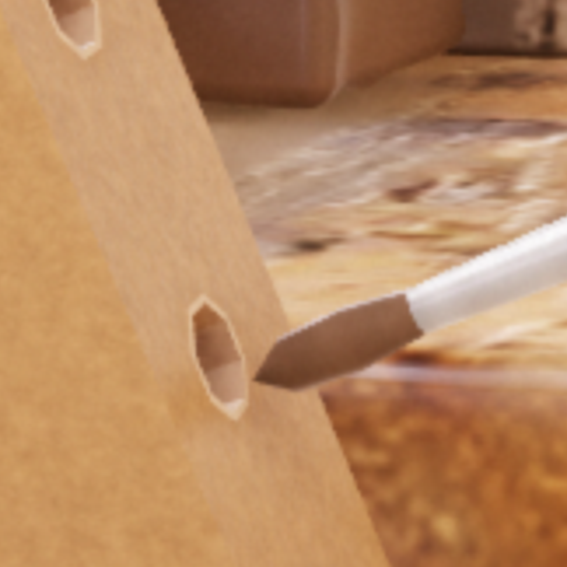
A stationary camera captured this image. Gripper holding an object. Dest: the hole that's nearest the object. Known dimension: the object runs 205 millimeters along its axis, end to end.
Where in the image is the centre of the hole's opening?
(218,357)

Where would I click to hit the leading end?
(251,380)

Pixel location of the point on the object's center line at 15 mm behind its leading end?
(389,323)

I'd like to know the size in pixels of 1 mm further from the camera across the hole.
4.0

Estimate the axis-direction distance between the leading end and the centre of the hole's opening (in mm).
1.2 mm

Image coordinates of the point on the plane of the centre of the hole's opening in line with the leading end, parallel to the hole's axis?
(240,384)

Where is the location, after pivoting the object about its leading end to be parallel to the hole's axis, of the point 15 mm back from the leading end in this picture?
(393,334)

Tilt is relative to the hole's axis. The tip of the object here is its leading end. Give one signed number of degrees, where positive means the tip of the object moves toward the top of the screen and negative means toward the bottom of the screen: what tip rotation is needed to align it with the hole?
4.3

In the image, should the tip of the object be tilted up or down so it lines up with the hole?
up

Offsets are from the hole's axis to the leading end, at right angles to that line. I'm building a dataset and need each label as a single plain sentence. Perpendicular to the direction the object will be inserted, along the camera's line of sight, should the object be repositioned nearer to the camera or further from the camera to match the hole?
It should be repositioned nearer to the camera.

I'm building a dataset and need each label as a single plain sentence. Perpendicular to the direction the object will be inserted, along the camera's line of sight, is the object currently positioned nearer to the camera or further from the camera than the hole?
It is positioned further from the camera.

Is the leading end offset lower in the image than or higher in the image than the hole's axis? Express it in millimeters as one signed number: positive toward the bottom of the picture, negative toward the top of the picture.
3.1
